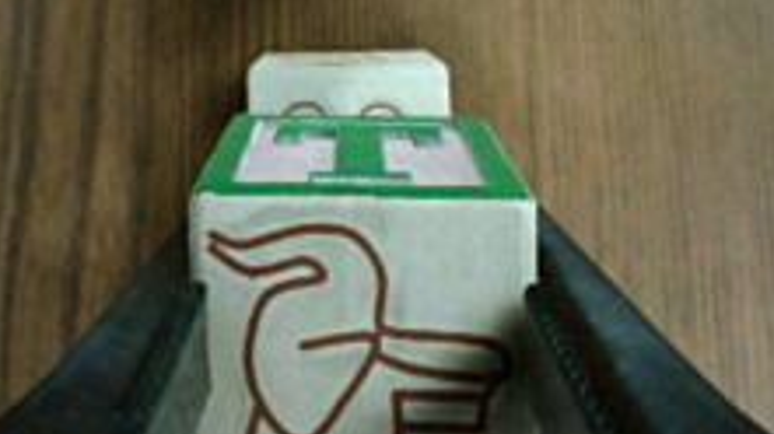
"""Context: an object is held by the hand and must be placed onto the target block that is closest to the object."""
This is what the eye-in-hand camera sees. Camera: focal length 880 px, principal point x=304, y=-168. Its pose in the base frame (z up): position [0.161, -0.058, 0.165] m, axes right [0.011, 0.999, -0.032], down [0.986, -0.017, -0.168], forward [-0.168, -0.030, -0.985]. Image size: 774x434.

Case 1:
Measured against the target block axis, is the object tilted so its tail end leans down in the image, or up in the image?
Down
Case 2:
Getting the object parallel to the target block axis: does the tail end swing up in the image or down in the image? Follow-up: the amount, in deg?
5° up
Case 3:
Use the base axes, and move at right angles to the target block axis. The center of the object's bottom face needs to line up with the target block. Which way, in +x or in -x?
-x
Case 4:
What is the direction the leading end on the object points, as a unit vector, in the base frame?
[-0.08, 0.02, -1.00]
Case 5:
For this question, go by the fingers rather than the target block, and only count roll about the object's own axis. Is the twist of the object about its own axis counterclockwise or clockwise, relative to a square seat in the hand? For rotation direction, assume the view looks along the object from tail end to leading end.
Clockwise
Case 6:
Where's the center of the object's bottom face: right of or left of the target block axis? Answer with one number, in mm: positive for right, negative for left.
+0.4
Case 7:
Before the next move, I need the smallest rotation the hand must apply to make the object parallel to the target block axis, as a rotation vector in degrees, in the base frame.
[-1, -5, 0]
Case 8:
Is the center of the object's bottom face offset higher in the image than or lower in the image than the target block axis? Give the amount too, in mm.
2.8 mm lower
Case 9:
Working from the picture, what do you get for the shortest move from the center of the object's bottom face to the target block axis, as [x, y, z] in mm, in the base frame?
[-2.8, -0.3, 0.0]
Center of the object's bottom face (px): x=357, y=245
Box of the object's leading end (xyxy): [230, 111, 487, 384]
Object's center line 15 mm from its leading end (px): x=359, y=302
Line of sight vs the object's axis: 20°
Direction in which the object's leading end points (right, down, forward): [0.05, 0.09, 0.99]
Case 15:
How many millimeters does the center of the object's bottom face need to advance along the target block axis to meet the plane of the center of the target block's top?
Can't tell exactly from nearly end-on: roughly 21 to 36 mm. A side view would settle it.
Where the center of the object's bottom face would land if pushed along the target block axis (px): x=352, y=193
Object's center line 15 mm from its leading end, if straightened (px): x=361, y=289
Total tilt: 5°
